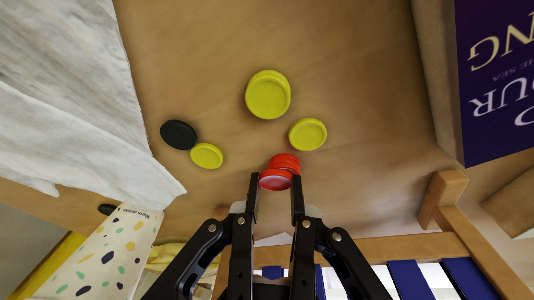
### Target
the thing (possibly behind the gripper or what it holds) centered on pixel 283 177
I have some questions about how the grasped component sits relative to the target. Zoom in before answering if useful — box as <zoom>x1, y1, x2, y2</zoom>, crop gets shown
<zoom>220, 110, 320, 210</zoom>
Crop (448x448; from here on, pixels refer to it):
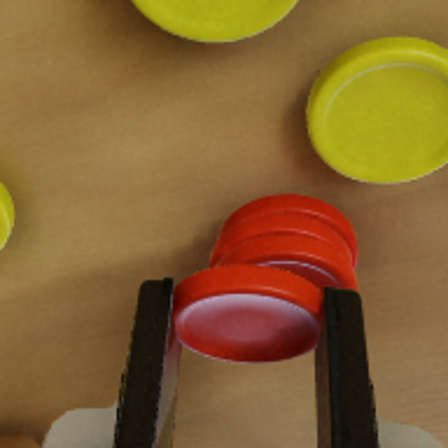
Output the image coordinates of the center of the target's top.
[283, 304]
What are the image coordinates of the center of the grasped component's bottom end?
[248, 304]
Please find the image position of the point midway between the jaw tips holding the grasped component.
[247, 308]
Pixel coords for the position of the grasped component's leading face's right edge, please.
[327, 307]
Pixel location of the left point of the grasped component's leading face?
[169, 302]
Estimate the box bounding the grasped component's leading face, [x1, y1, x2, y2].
[169, 262, 327, 340]
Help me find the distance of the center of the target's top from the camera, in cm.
16.4 cm
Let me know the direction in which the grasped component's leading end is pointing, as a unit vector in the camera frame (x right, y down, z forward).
[0.07, -0.78, 0.62]
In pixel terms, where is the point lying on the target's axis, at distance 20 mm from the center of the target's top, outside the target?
[285, 384]
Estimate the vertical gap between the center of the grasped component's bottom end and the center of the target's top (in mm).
6.7
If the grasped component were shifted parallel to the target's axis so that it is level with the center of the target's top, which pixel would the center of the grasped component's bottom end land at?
[248, 279]
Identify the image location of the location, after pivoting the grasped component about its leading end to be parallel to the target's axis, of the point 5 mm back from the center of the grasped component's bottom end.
[247, 324]
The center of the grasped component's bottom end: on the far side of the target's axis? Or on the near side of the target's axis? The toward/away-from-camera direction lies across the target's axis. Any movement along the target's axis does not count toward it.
near side
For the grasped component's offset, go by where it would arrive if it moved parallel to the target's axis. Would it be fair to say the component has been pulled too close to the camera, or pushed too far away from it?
pulled
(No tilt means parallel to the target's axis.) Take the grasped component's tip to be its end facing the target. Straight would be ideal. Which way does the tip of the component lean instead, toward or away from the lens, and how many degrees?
Toward the lens, 10°
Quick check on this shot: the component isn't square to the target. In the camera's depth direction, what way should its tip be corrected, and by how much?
Away from the camera, 10°
